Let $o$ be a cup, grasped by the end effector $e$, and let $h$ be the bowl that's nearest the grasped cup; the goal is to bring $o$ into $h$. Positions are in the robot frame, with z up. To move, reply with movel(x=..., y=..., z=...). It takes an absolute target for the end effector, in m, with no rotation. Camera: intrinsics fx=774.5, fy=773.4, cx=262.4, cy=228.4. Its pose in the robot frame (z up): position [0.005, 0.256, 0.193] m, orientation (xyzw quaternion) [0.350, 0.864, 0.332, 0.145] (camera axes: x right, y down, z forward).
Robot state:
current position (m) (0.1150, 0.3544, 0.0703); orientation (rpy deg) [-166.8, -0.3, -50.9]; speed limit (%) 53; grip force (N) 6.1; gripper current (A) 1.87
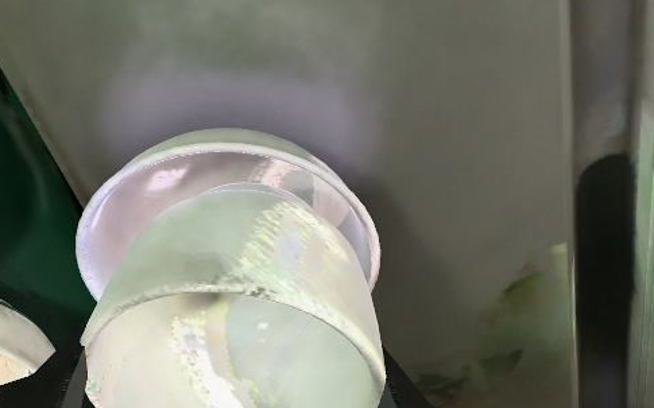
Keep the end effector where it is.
movel(x=0.1150, y=0.3544, z=0.0703)
